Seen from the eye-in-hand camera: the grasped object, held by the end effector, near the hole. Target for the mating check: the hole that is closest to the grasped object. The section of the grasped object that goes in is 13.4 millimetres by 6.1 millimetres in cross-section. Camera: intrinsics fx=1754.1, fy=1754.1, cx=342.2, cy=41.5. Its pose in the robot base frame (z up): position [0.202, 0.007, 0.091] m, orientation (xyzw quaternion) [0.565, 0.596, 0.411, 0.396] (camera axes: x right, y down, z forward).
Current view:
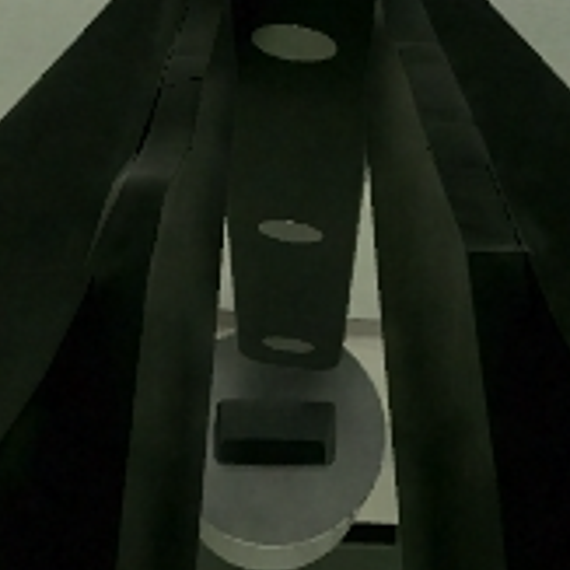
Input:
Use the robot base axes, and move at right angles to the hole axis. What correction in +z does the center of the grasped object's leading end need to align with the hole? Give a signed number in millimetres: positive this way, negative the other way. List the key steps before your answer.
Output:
Move right ≈ -1.9 mm, along [0.00, 1.00, -0.01]
Move down in the image ≈ 10.6 mm, along [0.00, 0.01, 1.00]
z: -1.9 × -0.01 + 10.6 × 1.0 = 10.6 mm
Answer: +10.6
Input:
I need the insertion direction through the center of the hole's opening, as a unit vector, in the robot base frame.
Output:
[1.00, 0.00, 0.00]
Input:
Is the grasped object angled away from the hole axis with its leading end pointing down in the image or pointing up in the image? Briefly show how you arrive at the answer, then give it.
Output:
Leading end at (291, 348)
50 mm back along its center line: (295, 230)
If it were straight, that would be at (301, 258)
The difference has a component of 27.5 px up in the image
At about 9.49 px/mm, that's 27.5 / 9.49 = 2.9 mm
Its back end leans asin(2.9 / 50) = 3° that way, so its leading end points down in the image
Answer: Down
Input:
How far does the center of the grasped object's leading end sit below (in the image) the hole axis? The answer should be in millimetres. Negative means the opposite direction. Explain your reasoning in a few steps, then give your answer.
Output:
Leading end at (291, 348), hole at (275, 432)
Gap along the axis ≈ 1.2 mm
Pushed straight in, it lands at (291, 350)
Its miss has a component of 82.5 px up in the image
Scale that way ≈ 7.81 px/mm
Offset = 82.5 / 7.81 = 10.6 mm
Answer: -10.6
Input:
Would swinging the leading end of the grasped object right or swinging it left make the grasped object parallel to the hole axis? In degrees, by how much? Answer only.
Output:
Left, 1°
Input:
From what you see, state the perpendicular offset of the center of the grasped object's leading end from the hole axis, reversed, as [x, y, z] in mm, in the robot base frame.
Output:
[0.0, -1.8, 10.6]
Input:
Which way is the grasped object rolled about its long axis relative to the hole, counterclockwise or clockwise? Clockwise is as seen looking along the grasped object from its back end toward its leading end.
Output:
Clockwise
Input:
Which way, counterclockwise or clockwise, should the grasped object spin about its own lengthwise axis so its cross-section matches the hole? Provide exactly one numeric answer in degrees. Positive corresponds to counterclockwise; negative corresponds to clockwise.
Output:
+7
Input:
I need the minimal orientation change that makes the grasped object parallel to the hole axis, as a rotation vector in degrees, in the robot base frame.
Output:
[0, 3, -1]
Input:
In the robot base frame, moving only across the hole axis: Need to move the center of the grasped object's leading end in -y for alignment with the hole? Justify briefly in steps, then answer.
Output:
Move right ≈ -1.9 mm, along [0.00, 1.00, -0.01]
Move down in the image ≈ 10.6 mm, along [0.00, 0.01, 1.00]
y: -1.9 × 1.0 + 10.6 × 0.01 = -1.8 mm
Answer: Yes
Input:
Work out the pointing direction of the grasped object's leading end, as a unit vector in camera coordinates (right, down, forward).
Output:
[-0.04, 0.40, 0.91]
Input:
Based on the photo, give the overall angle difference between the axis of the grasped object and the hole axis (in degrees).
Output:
3°
